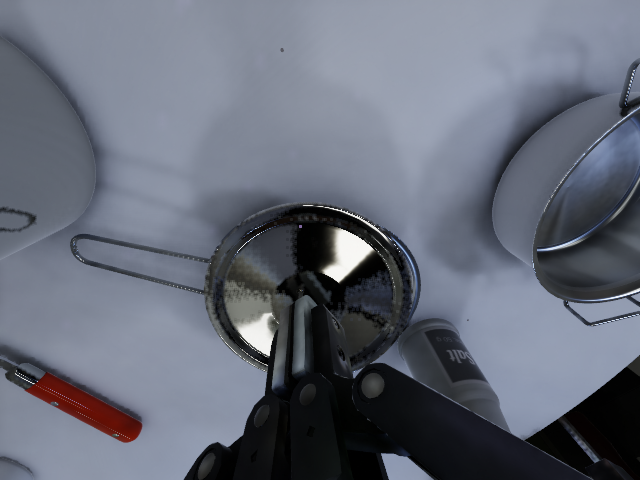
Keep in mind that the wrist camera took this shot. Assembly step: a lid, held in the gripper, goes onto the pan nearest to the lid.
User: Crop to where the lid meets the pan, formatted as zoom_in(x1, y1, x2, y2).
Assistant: zoom_in(150, 20, 540, 410)
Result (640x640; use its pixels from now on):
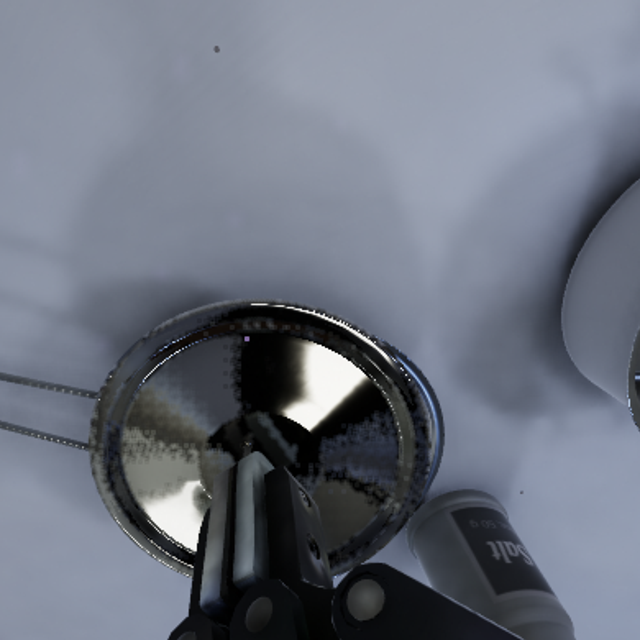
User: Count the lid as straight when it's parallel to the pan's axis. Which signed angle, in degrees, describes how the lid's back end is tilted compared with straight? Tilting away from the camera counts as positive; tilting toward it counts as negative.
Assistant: -7°
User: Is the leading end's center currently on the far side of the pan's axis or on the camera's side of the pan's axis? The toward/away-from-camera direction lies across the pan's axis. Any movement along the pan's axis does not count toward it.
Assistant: camera's side
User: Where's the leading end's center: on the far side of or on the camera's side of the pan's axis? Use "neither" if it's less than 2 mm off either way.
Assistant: camera's side
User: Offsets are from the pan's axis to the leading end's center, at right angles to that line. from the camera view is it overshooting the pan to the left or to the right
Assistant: to the left
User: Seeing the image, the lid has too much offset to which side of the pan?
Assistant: The left
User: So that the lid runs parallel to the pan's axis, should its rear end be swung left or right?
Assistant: right
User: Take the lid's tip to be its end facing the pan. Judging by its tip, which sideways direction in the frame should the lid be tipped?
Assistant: Left
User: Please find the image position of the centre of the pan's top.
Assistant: (290, 465)
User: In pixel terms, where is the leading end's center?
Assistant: (271, 458)
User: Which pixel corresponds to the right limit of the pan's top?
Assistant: (445, 446)
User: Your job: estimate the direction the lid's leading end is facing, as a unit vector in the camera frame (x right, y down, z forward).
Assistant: [-0.01, -0.36, 0.93]
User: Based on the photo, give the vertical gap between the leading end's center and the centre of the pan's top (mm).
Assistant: 6
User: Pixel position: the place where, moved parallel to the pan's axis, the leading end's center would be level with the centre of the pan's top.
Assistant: (270, 445)
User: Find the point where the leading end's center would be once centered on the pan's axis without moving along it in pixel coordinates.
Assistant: (292, 479)
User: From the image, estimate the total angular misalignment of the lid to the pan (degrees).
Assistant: 7
